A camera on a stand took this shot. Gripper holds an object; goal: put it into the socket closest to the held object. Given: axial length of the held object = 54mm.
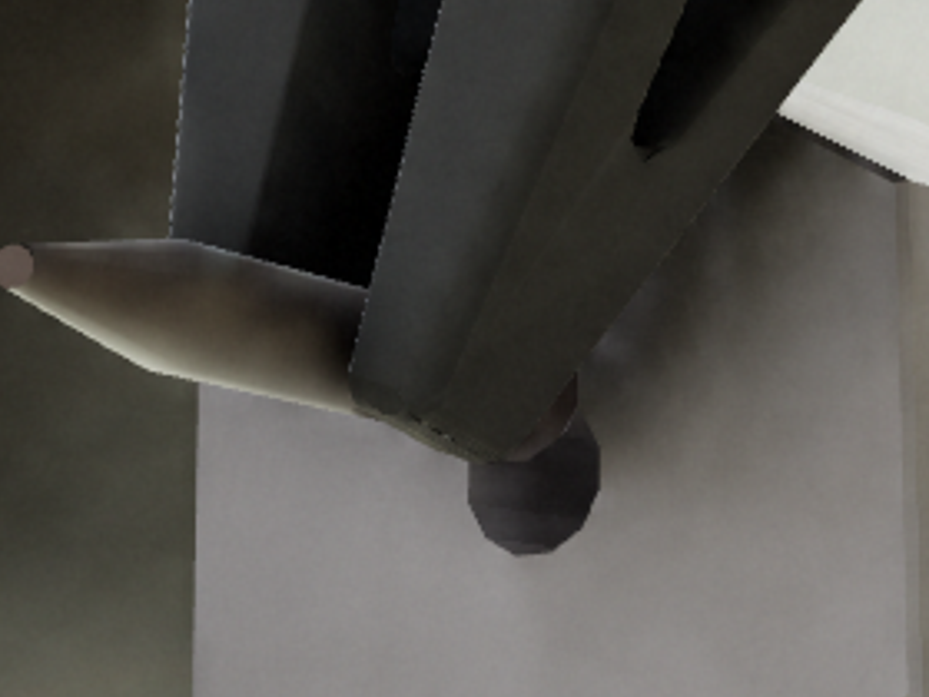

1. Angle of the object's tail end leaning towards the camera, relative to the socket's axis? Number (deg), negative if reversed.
16
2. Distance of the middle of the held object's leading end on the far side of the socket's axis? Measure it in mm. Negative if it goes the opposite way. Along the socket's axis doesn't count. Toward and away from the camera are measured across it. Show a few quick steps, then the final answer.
Leading end at (521, 391), socket at (533, 475)
Gap along the axis ≈ 3.3 mm
Pushed straight in, it lands at (560, 399)
Its miss has a component of 12.4 px closer to the camera
Scale that way ≈ 16.71 px/mm
Offset = 12.4 / 16.71 = 0.7 mm
=> -0.7
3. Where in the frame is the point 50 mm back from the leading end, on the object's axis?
(63, 276)
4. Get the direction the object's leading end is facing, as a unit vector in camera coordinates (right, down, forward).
[0.18, 0.19, 0.97]
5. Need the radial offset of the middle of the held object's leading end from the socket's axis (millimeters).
3.9 mm
